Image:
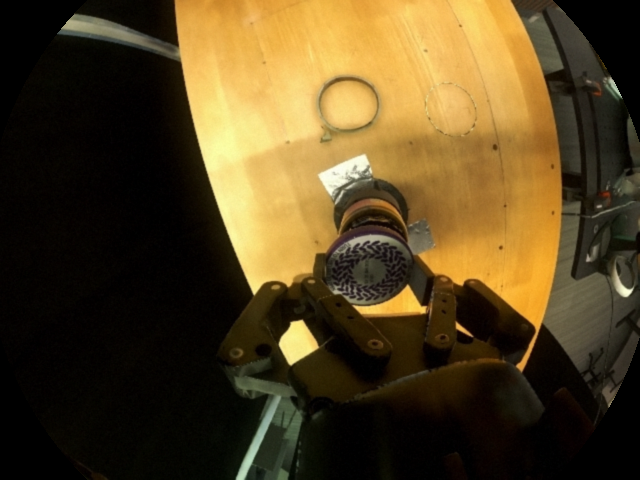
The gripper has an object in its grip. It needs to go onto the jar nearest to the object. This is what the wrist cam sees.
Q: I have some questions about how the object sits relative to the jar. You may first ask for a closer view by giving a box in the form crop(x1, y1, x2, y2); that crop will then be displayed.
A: crop(260, 150, 440, 330)
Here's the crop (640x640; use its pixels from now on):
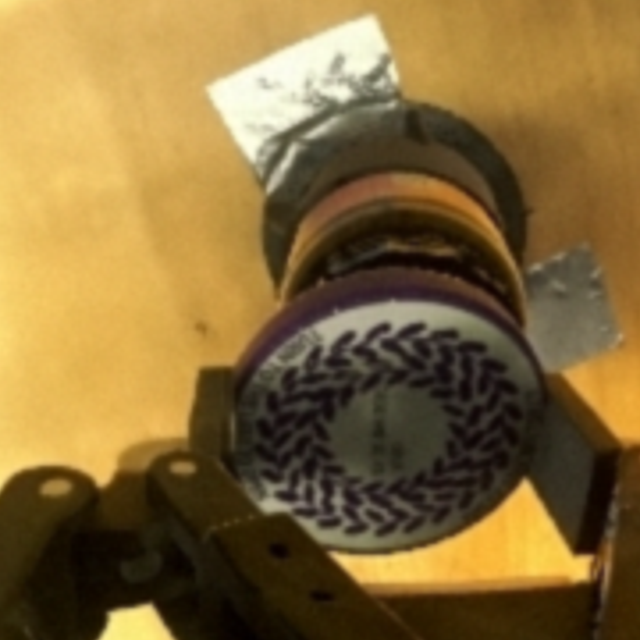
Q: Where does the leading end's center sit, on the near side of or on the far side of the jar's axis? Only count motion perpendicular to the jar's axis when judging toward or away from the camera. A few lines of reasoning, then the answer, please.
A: Leading end at (383, 410), jar at (406, 368)
Gap along the axis ≈ 31.3 mm
Pushed straight on, it lands at (382, 352)
Its miss has a component of 17.4 px to the near side
Scale that way ≈ 3.79 px/mm
Offset = 17.4 / 3.79 = 4.6 mm
So: near side
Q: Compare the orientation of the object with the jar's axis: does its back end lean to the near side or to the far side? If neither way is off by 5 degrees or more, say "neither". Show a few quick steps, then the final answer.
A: If it were straight, the object would be seen about 27° from end-on
It's seen about 37° from end-on
Its back end leans 37 - 27 = 10° to the far side, so its leading end points to the near side
So: far side
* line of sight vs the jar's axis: 24 degrees
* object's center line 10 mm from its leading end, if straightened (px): (383, 433)
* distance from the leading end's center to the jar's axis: 7.3 mm
